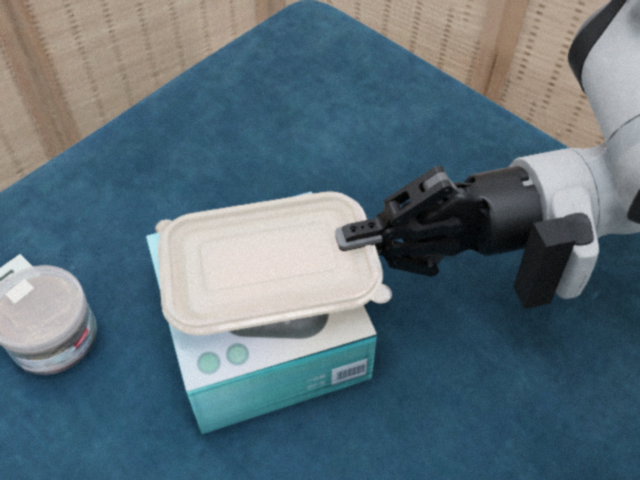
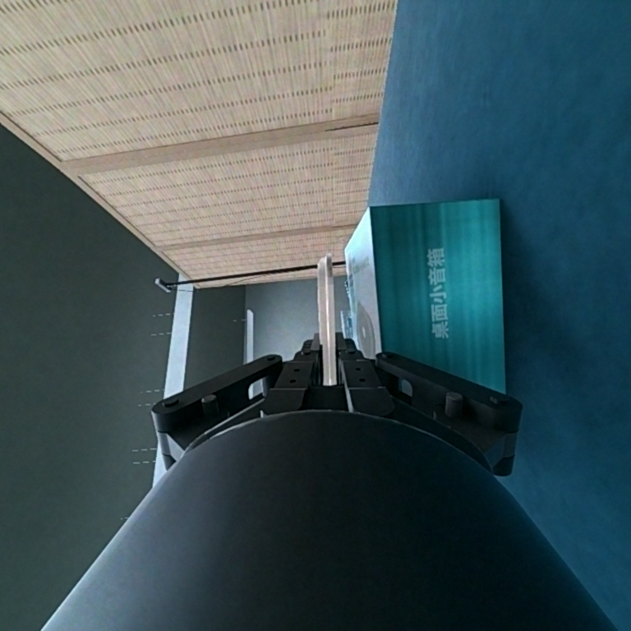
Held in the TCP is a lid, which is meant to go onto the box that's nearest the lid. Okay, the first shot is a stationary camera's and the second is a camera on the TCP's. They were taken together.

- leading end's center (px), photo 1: [268, 259]
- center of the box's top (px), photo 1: [255, 282]
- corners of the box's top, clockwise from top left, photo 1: [143, 235], [312, 190], [377, 333], [186, 394]
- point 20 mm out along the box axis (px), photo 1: [254, 270]
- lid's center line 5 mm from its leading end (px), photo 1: [267, 256]
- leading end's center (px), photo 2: [332, 321]
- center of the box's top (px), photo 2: [360, 318]
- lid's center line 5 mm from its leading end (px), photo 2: [327, 322]
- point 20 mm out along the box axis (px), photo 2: [340, 320]
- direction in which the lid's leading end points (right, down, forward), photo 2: [1.00, -0.04, -0.06]
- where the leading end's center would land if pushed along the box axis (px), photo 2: [362, 318]
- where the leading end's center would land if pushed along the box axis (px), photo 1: [269, 277]

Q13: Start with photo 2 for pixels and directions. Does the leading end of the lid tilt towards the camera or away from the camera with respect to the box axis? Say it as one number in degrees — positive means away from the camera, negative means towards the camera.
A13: -0.8

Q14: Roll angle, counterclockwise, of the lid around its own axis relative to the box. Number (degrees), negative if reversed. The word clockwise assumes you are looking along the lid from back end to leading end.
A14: -8.9

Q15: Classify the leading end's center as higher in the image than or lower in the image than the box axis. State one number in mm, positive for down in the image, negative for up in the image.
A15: 0.4

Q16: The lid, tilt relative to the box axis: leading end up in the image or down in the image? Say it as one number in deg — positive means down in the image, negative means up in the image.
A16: 4.2

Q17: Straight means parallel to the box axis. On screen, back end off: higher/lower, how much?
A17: Higher, 4.2°

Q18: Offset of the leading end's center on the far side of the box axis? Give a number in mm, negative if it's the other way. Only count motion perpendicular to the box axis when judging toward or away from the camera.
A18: -13.4

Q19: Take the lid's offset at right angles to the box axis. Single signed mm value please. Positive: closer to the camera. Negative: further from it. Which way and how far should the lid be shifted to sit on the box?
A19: -13.4

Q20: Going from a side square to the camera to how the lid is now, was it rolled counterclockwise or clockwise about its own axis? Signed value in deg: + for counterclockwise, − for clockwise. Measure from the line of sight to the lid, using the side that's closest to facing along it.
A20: -16.7
